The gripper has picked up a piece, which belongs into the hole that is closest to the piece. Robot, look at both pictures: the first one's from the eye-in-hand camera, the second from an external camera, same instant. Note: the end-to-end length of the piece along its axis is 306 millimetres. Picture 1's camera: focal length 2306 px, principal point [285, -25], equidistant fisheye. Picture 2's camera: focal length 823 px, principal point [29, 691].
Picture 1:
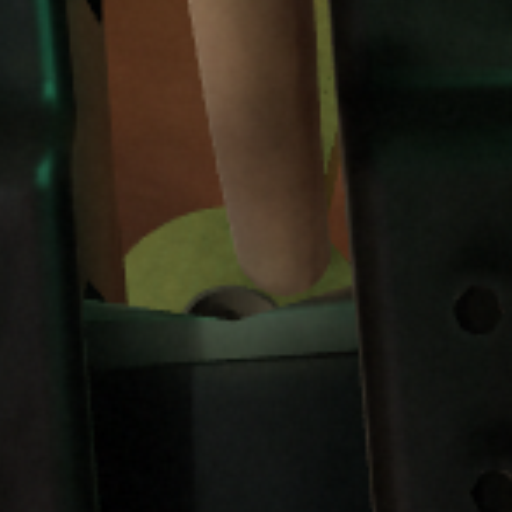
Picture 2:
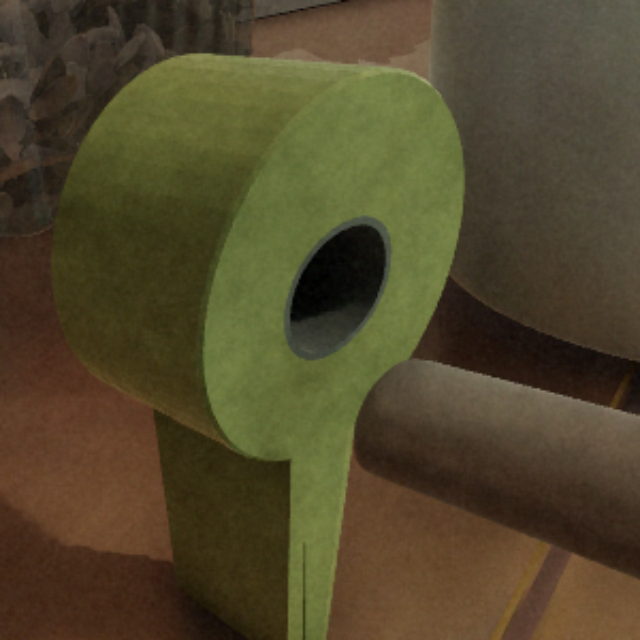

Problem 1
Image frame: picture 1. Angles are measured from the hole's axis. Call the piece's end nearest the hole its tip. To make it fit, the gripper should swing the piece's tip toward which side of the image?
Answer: Left

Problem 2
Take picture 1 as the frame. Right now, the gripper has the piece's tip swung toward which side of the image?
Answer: Right

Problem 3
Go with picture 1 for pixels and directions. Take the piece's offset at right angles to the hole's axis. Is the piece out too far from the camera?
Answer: Yes
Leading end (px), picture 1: [285, 261]
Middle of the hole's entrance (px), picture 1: [234, 333]
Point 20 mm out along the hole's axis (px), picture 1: [233, 281]
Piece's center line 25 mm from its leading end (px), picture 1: [272, 188]
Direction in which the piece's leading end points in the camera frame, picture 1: [0.06, 0.46, 0.88]
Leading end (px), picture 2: [377, 411]
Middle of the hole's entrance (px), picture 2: [338, 290]
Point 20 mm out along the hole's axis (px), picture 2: [511, 343]
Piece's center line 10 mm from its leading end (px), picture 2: [467, 440]
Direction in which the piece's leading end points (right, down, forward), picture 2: [-0.58, -0.50, 0.65]
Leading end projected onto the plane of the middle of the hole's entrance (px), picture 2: [301, 380]
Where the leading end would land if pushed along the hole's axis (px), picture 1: [284, 288]

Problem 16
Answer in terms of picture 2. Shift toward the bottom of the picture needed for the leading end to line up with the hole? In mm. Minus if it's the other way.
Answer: -9

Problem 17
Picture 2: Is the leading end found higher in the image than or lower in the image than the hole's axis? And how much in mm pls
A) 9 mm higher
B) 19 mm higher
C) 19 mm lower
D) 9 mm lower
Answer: D
